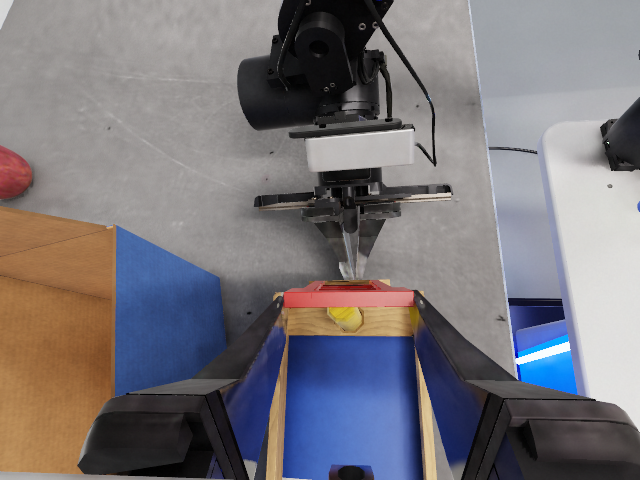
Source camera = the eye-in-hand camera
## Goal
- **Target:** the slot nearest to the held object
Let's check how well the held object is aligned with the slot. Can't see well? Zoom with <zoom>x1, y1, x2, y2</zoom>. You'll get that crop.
<zoom>290, 170, 440, 320</zoom>
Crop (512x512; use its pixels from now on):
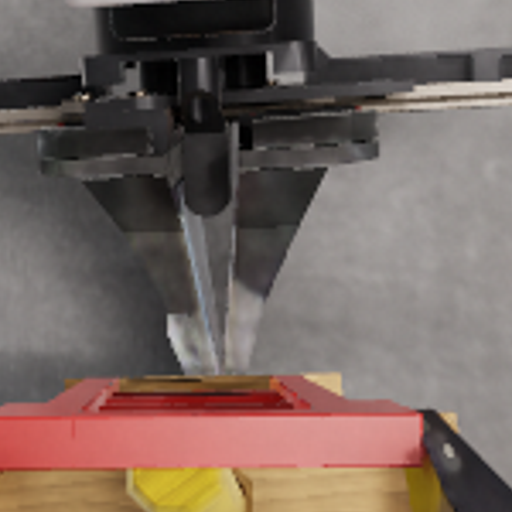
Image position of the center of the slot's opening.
(200, 407)
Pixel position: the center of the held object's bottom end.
(194, 391)
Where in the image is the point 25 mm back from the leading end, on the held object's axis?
(194, 400)
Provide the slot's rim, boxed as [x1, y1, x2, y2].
[88, 382, 313, 431]
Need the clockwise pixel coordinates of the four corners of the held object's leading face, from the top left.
(92, 381), (296, 379), (296, 401), (93, 404)
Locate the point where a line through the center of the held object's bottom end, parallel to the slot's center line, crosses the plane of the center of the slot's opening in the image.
(197, 399)
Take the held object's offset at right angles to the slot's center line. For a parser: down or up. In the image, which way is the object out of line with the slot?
up
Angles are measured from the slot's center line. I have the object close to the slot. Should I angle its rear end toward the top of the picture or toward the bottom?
Top
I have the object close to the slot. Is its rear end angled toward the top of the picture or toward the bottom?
Bottom
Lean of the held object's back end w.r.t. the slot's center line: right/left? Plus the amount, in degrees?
5 degrees right
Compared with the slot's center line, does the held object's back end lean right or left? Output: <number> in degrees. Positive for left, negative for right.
-5
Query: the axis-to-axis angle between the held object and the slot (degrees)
16
